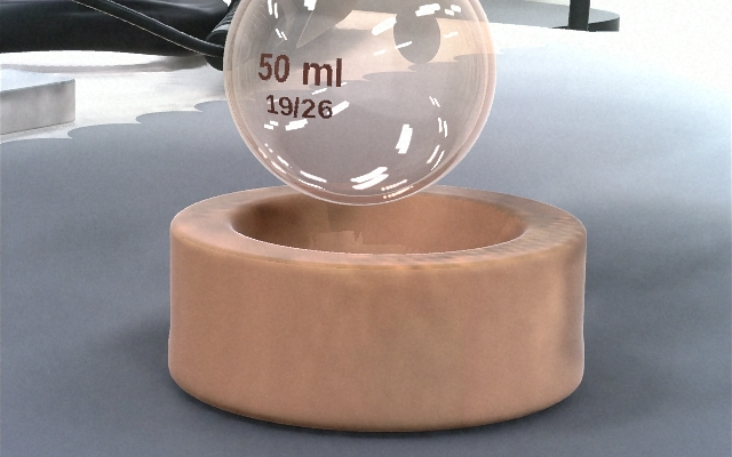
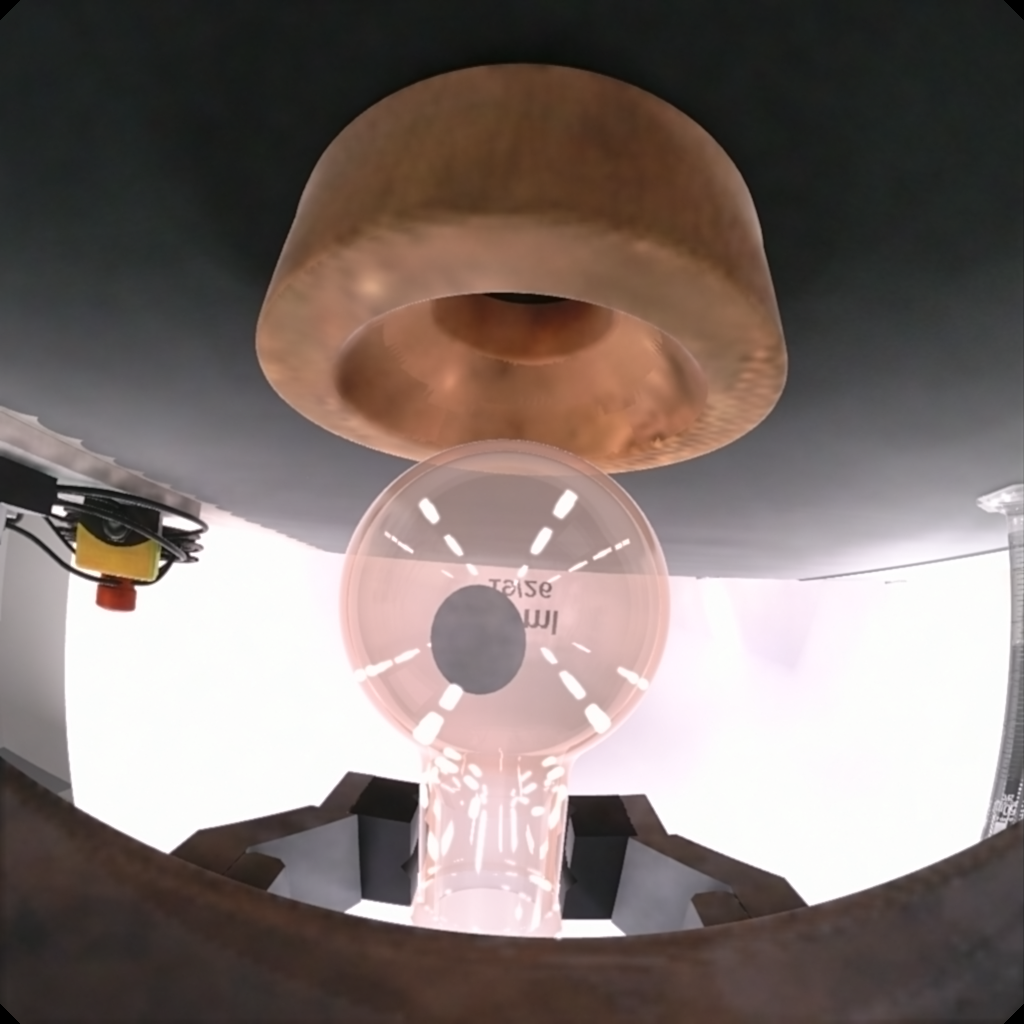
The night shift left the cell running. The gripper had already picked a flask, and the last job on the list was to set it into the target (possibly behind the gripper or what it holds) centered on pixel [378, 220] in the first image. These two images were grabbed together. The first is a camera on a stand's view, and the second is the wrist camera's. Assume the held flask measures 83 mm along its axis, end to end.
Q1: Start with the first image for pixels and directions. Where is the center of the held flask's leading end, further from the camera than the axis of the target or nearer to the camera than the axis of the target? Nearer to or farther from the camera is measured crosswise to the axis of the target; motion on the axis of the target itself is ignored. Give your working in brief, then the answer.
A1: The first image: leading end at (359, 201), target at (378, 220)
The second image: leading end at (513, 447), target at (518, 406)
Let g be the gap along the axis, d the offset away from the first image's camera, and s the offset to the right in the first image
s ≈ -3.6 mm
In the first image it looks 3.3 mm out along the axis: 0.98 g + 0.21 d = 3.3
In the second image it looks -0.4 mm across the axis (right is positive): -0.53 d + 0.85 s = -0.4
Solving: g = 4.4 mm, d = -5.0 mm
Answer: Nearer

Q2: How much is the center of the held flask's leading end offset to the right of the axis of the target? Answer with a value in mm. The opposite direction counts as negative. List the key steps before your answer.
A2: Leading end at (359, 201), target at (378, 220)
Gap along the axis ≈ 4.5 mm
Pushed straight in, it lands at (359, 225)
Its miss has a component of 19.2 px to the left
Scale that way ≈ 5.28 px/mm
Offset = 19.2 / 5.28 = 3.6 mm
Answer: -3.6

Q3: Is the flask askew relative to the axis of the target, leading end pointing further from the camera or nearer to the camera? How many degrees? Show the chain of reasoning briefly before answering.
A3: If it were straight, the flask would be seen about 79° from end-on
It's seen about 77° from end-on
Its rear end leans 79 - 77 = 2° nearer to the camera, so its leading end points further from the camera
Answer: 2° further

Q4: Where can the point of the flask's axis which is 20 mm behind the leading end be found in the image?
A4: (359, 97)

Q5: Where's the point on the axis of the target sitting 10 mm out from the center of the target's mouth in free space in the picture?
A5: (379, 168)

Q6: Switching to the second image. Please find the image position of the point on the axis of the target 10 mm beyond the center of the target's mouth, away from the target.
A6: (514, 469)

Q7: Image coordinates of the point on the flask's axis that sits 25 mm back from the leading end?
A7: (504, 604)

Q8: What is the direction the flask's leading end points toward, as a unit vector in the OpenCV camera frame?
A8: [0.05, -0.99, 0.16]

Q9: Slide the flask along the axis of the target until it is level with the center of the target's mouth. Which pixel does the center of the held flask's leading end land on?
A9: (515, 421)

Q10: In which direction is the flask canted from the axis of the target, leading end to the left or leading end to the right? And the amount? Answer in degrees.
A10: 0°
